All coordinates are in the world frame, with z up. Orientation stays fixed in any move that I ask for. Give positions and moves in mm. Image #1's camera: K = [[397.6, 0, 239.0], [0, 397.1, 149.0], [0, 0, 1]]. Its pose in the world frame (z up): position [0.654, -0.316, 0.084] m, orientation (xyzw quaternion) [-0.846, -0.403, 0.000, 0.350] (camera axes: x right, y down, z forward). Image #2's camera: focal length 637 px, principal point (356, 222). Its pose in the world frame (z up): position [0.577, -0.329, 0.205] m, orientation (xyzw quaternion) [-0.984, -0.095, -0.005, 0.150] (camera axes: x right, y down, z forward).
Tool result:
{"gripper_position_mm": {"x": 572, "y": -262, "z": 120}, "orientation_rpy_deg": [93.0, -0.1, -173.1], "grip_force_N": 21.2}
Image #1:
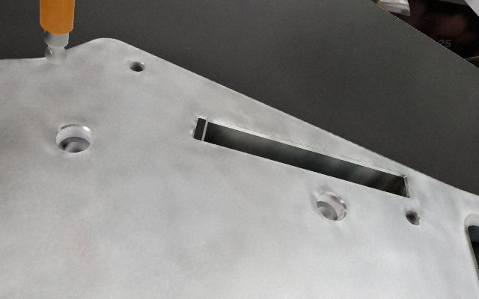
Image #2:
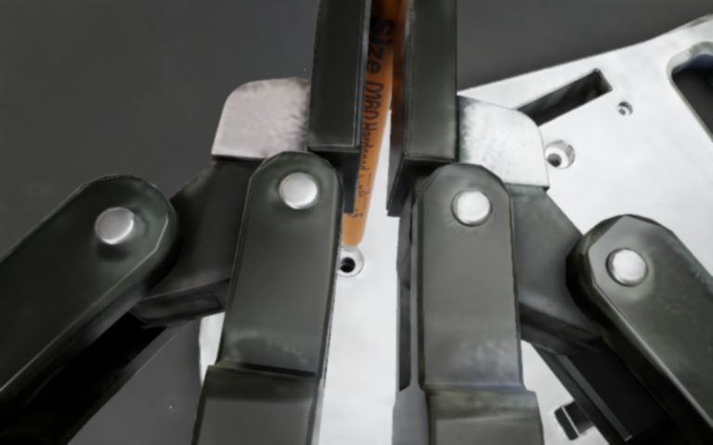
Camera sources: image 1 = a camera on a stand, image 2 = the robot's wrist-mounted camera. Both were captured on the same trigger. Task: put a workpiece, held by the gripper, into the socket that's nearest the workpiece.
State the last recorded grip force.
21.2 N
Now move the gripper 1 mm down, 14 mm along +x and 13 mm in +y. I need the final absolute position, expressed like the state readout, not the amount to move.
{"x": 586, "y": -249, "z": 119}
